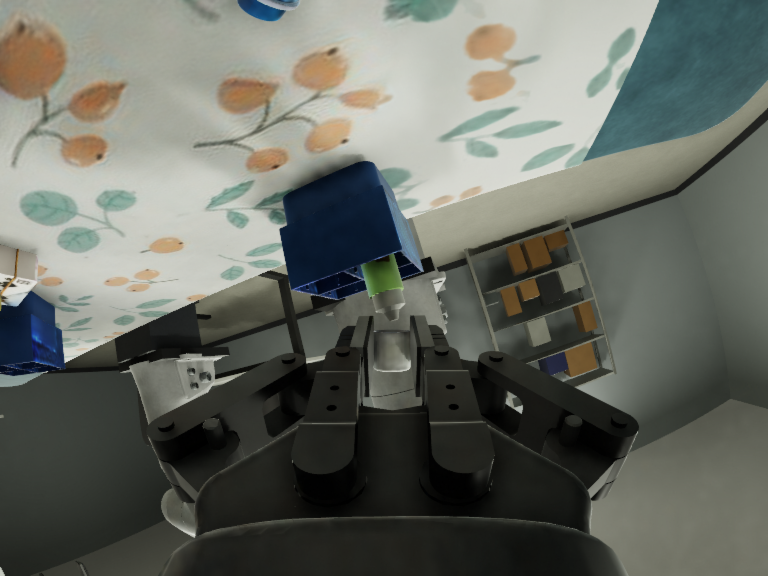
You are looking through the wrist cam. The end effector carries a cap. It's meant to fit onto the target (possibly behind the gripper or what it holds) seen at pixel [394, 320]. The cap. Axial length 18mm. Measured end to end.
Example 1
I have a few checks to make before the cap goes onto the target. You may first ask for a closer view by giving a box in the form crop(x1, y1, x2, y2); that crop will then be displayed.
crop(350, 300, 450, 400)
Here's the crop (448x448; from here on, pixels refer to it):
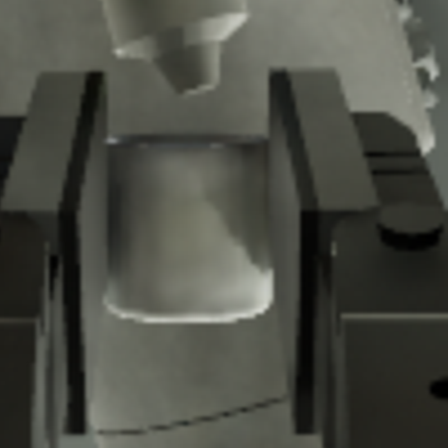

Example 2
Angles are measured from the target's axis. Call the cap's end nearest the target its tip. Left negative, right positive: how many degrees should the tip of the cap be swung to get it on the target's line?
-15°

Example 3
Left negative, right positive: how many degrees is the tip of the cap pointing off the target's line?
15°

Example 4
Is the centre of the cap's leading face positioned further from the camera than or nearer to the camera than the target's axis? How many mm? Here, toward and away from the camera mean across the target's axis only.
Can't tell exactly from this view: probably between 15.0 mm nearer and 8.0 mm further. A closer look or another angle would help.

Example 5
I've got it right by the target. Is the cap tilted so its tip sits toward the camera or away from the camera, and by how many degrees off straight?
Tip toward the camera, 8°
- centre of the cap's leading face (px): (186, 138)
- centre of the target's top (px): (197, 90)
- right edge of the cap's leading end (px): (271, 137)
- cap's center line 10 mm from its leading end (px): (187, 232)
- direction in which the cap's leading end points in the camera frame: [-0.01, -1.00, 0.05]
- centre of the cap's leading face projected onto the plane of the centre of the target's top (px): (174, 92)
